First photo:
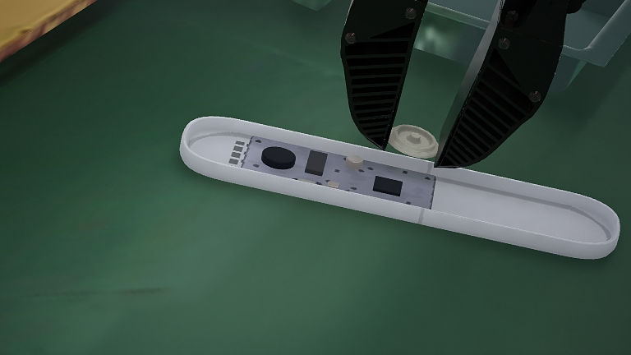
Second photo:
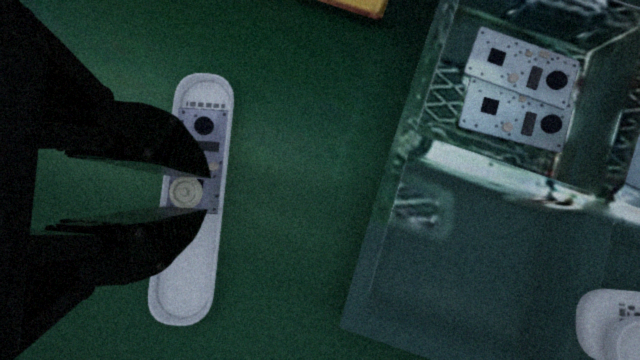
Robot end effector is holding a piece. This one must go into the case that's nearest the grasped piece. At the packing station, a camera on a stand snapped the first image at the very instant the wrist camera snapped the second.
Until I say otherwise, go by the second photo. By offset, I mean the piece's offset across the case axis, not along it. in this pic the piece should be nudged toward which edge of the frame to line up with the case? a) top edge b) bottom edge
a
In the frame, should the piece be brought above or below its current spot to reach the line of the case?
Above
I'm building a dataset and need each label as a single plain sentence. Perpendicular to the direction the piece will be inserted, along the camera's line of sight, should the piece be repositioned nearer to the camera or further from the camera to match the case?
It should be repositioned further from the camera.
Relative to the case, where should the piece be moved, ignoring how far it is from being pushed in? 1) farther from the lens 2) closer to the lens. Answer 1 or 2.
1
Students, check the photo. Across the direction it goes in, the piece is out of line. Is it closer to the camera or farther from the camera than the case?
Closer
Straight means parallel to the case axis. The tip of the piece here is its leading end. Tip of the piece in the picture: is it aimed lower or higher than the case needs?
higher
